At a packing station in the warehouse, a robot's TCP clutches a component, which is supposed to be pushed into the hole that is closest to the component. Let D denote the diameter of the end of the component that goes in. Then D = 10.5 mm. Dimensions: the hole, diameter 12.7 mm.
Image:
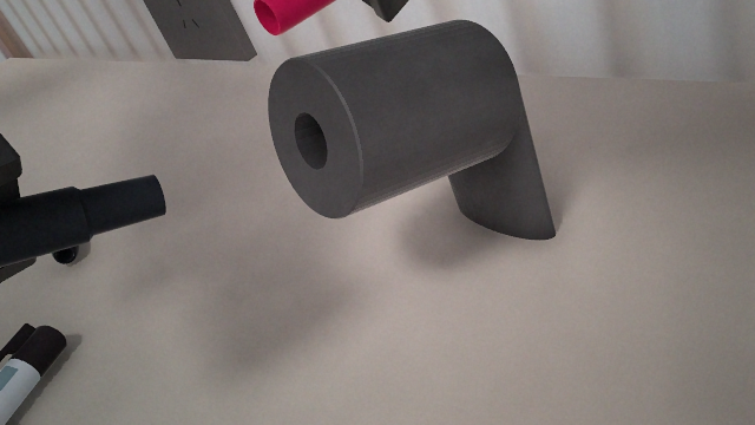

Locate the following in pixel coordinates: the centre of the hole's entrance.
[310, 141]

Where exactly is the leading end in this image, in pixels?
[158, 194]

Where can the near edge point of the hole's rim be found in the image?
[324, 136]

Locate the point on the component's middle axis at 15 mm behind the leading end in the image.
[74, 215]

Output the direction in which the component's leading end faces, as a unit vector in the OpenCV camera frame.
[0.82, -0.26, 0.51]

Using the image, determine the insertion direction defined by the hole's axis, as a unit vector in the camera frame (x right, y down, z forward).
[0.78, -0.32, 0.54]

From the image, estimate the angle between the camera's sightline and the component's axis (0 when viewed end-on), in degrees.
77

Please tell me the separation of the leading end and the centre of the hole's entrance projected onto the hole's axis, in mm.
34.6

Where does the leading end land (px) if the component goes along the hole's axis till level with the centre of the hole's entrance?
[311, 145]

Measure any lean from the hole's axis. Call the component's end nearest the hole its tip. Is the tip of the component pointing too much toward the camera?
Yes

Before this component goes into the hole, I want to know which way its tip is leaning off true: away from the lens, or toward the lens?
Toward the lens

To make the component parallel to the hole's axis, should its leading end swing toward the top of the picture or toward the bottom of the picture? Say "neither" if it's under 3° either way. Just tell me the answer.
up

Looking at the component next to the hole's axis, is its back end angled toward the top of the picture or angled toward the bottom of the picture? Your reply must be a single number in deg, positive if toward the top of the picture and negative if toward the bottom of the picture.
4
